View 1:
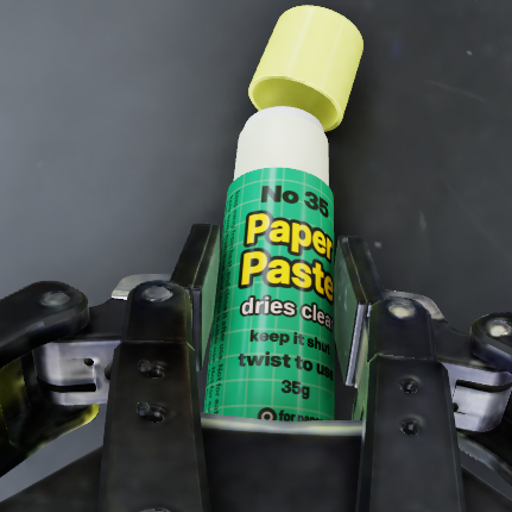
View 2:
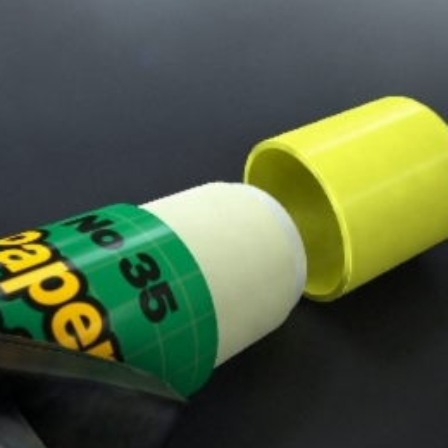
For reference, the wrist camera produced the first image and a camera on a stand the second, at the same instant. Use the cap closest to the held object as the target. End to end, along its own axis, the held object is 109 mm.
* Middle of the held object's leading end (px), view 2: (249, 251)
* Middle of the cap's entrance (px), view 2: (291, 223)
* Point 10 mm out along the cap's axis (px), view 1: (284, 133)
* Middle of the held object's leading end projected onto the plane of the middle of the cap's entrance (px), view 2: (289, 233)
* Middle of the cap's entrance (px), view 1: (294, 106)

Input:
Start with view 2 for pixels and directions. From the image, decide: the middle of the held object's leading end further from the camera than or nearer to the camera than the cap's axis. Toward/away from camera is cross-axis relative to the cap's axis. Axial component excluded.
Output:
Further

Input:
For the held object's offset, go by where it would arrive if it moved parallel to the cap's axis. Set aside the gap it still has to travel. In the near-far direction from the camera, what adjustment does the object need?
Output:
Move it nearer the camera.
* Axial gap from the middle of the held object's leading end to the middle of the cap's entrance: 8.6 mm
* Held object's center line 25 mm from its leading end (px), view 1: (280, 200)
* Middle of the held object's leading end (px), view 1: (283, 133)
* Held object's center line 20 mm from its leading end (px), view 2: (165, 291)

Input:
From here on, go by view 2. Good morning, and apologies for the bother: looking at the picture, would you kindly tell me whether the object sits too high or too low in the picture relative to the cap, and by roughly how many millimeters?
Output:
Too low, by 1.5 mm
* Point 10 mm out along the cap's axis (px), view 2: (244, 244)

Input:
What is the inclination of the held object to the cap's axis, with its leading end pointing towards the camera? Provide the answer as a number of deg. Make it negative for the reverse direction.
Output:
-20
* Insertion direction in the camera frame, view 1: [0.30, -0.86, 0.41]
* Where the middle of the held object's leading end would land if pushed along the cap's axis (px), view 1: (292, 109)
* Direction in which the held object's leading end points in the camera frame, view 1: [0.03, -0.79, 0.62]
